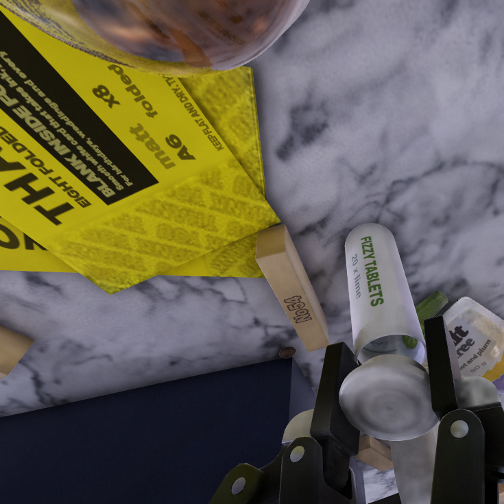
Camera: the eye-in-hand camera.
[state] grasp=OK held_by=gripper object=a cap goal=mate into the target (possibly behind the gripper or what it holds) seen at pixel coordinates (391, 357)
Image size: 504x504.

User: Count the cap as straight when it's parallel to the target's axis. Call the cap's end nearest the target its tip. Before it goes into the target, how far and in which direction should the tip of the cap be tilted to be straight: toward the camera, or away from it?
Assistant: 16° toward the camera
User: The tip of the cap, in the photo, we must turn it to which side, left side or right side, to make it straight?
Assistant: left
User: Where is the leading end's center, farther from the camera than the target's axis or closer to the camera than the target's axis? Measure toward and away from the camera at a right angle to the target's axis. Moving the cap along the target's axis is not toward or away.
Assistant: closer
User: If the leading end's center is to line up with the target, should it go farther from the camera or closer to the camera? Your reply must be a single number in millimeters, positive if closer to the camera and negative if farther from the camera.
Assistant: -5.9
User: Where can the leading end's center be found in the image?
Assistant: (393, 384)
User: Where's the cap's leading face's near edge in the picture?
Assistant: (390, 354)
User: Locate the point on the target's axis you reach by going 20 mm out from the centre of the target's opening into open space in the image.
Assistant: (400, 400)
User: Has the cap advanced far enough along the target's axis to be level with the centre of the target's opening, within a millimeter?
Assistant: no
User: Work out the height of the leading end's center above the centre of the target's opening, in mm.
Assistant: 16.4 mm
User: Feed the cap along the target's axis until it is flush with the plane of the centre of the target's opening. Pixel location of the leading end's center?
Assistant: (386, 349)
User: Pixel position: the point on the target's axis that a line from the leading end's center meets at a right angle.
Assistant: (398, 392)
